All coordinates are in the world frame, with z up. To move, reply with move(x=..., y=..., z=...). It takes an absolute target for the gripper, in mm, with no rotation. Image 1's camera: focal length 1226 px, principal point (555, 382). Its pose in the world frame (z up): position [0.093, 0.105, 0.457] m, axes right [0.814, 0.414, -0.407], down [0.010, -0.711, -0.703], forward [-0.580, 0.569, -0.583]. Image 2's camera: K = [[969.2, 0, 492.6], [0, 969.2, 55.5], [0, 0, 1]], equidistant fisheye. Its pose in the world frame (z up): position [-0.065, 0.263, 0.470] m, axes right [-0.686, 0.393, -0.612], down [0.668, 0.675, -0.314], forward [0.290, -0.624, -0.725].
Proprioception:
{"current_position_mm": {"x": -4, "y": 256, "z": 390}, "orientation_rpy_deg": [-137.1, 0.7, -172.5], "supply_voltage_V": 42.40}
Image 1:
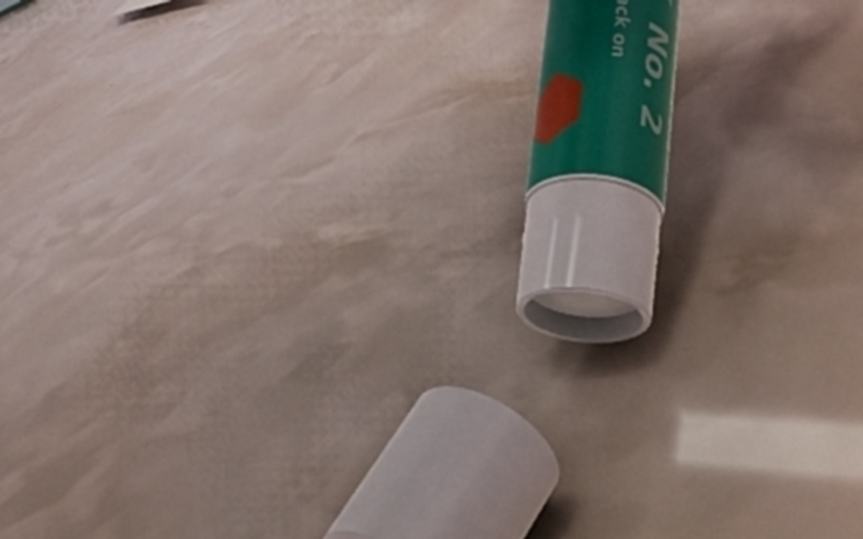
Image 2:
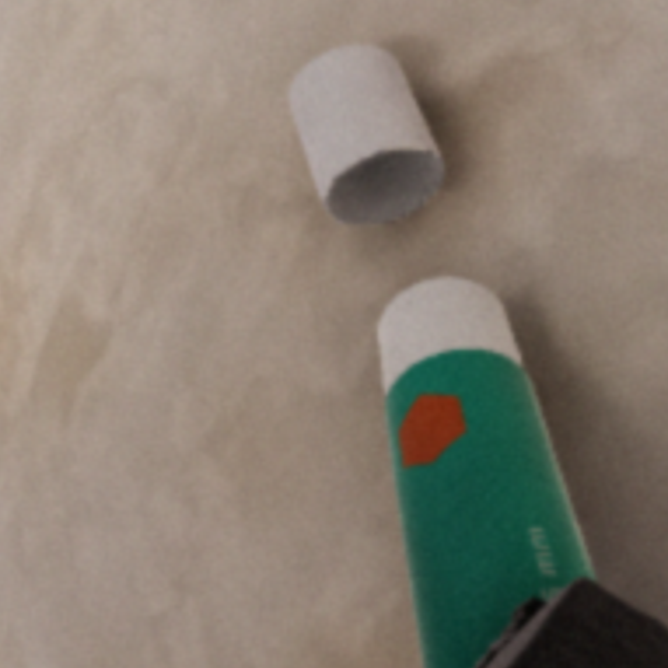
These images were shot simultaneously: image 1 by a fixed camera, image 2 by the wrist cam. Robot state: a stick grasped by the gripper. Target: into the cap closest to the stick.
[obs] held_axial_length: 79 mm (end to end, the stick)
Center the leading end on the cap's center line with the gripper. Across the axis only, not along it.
move(x=-5, y=256, z=392)
